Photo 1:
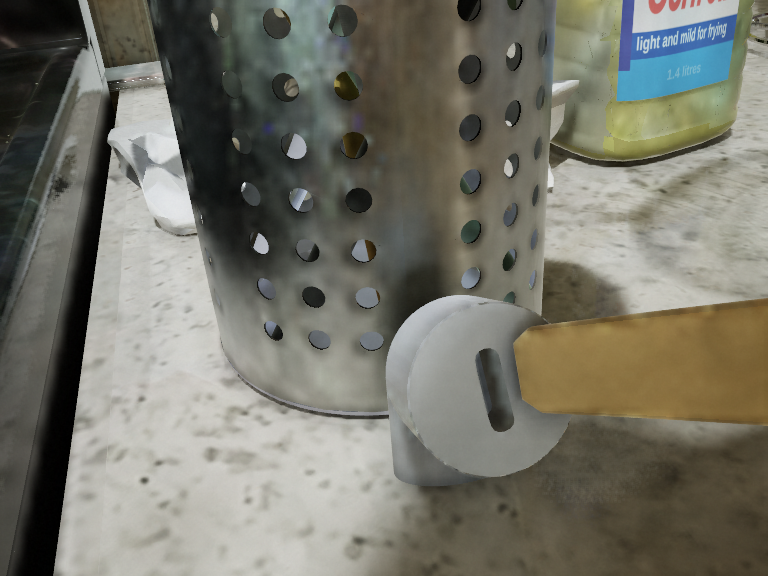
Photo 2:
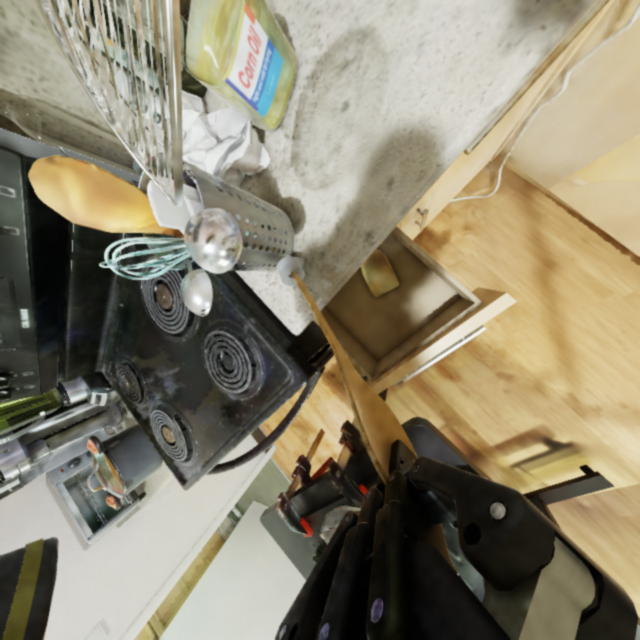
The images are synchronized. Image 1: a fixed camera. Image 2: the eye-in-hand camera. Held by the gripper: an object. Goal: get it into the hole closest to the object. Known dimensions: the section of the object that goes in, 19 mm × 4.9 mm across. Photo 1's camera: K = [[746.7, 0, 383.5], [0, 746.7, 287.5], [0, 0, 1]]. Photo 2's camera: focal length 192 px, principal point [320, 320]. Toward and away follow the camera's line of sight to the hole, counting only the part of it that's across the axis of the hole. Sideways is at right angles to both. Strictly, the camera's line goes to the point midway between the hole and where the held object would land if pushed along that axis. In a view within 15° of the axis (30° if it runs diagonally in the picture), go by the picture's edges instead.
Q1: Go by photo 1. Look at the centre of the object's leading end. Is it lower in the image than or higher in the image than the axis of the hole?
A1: Higher

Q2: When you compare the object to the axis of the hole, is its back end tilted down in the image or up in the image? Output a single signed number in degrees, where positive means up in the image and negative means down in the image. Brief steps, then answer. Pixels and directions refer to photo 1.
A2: Leading end at [523, 370]
50 mm back along its center line: [651, 363]
If it were straight, that would be at [633, 417]
The difference has a component of 56.6 px up in the image
At about 6.14 px/mm, that's 56.6 / 6.14 = 9.2 mm
Its back end leans asin(9.2 / 50) = 11° that way, so its leading end points down in the image
=> 11

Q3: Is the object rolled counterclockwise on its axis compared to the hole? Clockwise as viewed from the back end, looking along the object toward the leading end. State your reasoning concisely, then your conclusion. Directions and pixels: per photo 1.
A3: Across its leading end, its midline runs from [518, 338] to [529, 402]
Matched to the hole, that would run from [514, 339] to [532, 401]
So it's rolled about 8° clockwise
=> No

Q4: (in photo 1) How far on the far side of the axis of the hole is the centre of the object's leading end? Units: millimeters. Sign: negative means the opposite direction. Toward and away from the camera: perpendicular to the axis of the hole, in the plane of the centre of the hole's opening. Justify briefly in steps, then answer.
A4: Photo 1: leading end at [523, 370], hole at [494, 390]
Photo 2: leading end at [294, 273], hole at [293, 276]
Let g be the gap along the axis, d the offset away from photo 1's camera, and s the offset downward in photo 1
s ≈ -7.0 mm
In photo 1 it looks 3.5 mm out along the axis: 0.36 g + 0.93 d + 0.05 s = 3.5
In photo 2 it looks -3.6 mm out along the axis: 0.7 g + 0.05 d + 0.72 s = -3.6
Solving: g = 1.8 mm, d = 3.4 mm
=> 3.4
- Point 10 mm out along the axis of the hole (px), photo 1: [509, 398]
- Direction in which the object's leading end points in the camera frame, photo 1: [-0.24, 0.13, 0.96]
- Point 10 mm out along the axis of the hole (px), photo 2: [295, 280]
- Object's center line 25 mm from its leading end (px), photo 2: [298, 281]
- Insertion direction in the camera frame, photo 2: [-0.40, -0.76, 0.52]
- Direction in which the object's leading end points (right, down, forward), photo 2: [-0.35, -0.66, 0.67]
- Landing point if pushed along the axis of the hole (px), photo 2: [294, 273]
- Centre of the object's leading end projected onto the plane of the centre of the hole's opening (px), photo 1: [520, 369]
